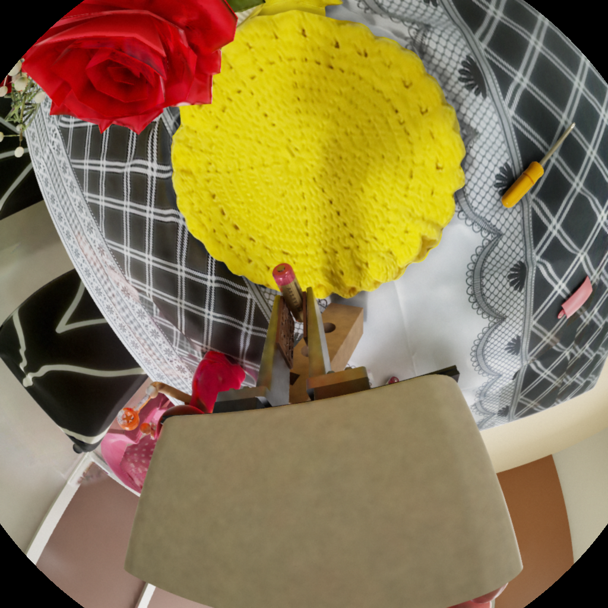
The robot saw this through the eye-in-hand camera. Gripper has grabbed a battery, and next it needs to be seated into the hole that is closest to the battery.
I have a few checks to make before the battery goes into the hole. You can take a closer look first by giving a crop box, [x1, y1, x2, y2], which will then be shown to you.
[230, 230, 380, 380]
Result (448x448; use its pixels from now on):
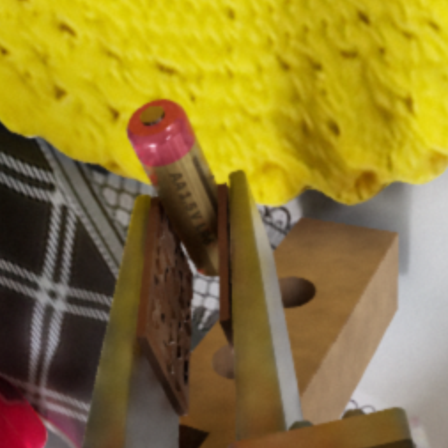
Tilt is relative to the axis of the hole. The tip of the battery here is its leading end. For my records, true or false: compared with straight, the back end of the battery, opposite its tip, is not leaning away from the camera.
True
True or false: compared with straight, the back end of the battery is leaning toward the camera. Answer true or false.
true
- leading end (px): (219, 257)
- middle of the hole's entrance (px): (240, 359)
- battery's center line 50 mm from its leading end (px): (151, 113)
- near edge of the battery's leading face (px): (224, 277)
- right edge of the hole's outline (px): (269, 355)
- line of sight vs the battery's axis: 42°
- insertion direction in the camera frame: [0.12, 0.86, 0.50]
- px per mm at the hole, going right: 3.5
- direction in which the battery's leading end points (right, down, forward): [0.29, 0.64, 0.71]
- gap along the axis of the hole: 36 mm
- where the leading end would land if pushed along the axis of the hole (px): (234, 361)
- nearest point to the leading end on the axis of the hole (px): (225, 255)
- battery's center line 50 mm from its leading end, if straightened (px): (193, 72)
